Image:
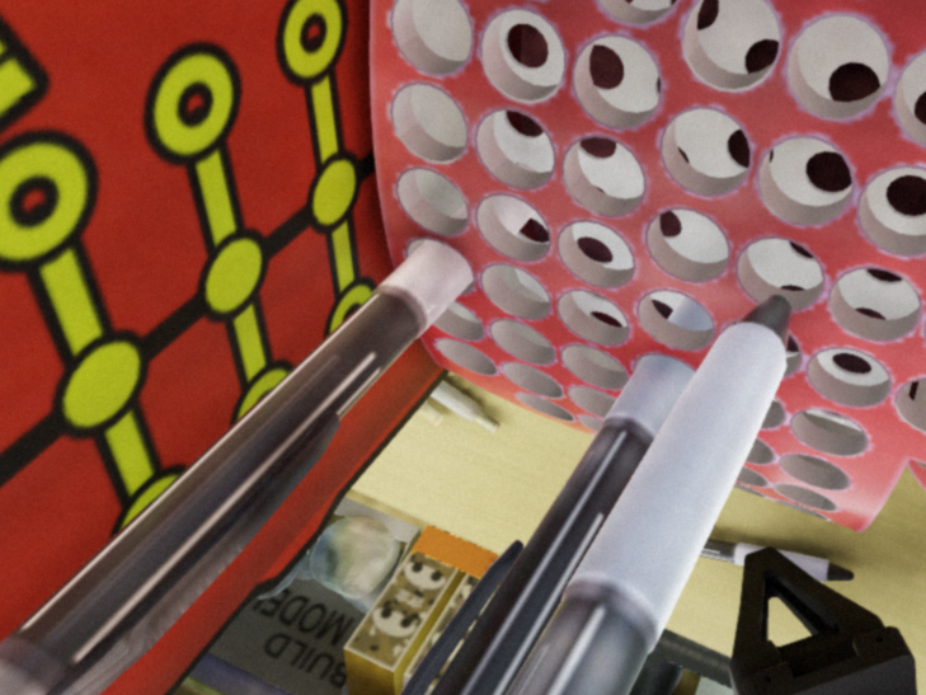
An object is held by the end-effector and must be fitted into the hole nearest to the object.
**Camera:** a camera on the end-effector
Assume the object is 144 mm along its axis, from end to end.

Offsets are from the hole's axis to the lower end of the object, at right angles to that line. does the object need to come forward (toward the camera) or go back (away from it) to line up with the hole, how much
forward, 2.9 mm
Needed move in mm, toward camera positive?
2.9 mm
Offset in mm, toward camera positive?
-2.9 mm
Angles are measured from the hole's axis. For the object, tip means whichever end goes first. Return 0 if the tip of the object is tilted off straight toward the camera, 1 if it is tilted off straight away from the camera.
1
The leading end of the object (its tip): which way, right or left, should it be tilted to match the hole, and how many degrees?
Left, 3°
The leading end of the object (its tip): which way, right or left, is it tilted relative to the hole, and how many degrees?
Right, 3°
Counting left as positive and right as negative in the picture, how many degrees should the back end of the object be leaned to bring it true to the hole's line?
-3°
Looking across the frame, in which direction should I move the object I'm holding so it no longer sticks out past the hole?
To the left.
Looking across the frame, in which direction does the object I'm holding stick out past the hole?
To the right.
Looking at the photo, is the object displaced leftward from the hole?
No
